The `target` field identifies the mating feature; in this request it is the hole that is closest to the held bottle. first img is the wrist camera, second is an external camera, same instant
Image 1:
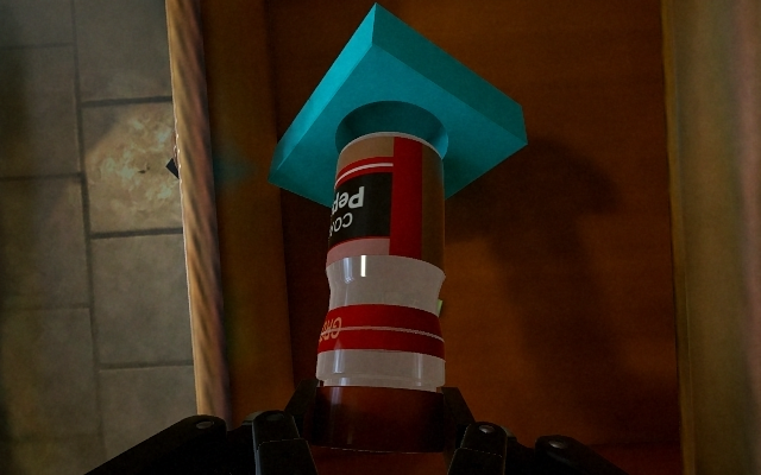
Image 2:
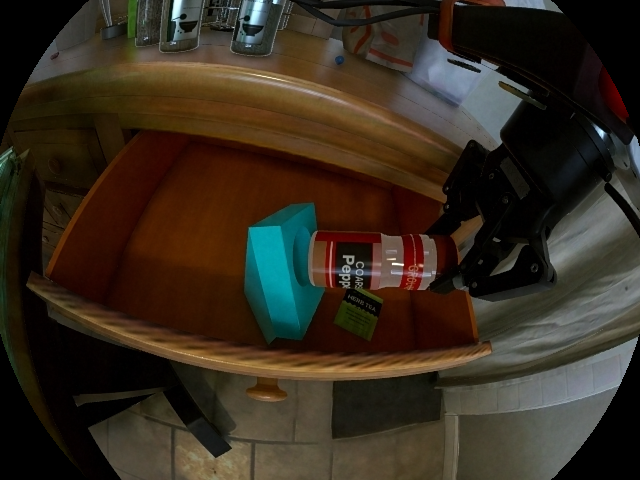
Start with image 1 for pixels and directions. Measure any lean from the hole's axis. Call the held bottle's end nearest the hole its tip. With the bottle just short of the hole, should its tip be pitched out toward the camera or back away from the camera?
Back away from the camera
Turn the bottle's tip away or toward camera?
away
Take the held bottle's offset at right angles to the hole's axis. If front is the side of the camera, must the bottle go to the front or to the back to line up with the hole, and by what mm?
To the front, 3.2 mm.
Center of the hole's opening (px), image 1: (391, 145)
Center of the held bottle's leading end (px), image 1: (390, 161)
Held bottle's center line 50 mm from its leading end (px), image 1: (386, 252)
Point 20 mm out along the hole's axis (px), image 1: (389, 175)
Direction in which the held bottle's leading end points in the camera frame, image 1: [0.05, -0.91, 0.41]
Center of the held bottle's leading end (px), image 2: (313, 258)
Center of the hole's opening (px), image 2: (304, 256)
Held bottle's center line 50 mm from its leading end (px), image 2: (366, 260)
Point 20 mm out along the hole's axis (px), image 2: (324, 256)
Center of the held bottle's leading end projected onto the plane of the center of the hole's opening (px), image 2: (305, 258)
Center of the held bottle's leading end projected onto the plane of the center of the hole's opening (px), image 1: (391, 149)
